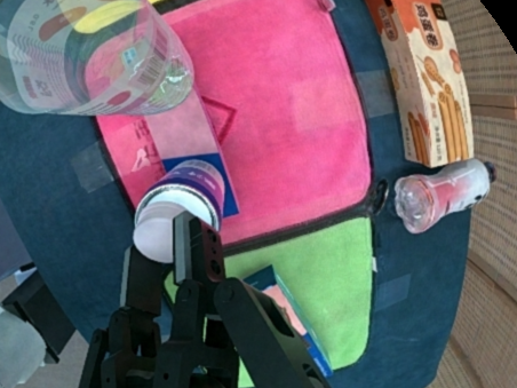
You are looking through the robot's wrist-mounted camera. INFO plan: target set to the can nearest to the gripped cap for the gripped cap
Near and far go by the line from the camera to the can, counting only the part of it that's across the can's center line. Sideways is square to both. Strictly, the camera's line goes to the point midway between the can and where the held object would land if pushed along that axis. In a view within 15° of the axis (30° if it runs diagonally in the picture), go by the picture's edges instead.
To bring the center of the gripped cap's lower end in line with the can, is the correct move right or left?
right
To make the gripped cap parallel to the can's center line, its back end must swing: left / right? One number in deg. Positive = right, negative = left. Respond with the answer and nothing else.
-10.9
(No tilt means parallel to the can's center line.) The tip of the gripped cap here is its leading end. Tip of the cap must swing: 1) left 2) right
2
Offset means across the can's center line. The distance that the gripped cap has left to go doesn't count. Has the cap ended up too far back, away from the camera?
No
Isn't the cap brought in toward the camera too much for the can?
Yes
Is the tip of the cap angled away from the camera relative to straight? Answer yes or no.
no
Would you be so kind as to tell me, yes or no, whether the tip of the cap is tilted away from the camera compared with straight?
No
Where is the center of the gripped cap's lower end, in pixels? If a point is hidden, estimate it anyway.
[167, 224]
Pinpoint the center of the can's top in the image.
[176, 225]
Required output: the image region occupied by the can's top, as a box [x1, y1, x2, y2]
[141, 189, 212, 256]
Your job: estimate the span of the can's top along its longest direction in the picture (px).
72 px
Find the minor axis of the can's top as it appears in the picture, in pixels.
65 px
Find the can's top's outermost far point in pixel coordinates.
[160, 252]
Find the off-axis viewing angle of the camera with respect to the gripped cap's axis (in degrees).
41.8°
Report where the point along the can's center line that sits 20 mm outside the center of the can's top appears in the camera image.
[169, 238]
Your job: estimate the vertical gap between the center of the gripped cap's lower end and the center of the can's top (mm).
11.2 mm
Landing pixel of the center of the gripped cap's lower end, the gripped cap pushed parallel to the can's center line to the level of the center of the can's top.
[171, 217]
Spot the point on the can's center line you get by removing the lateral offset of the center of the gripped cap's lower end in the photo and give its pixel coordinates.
[172, 232]
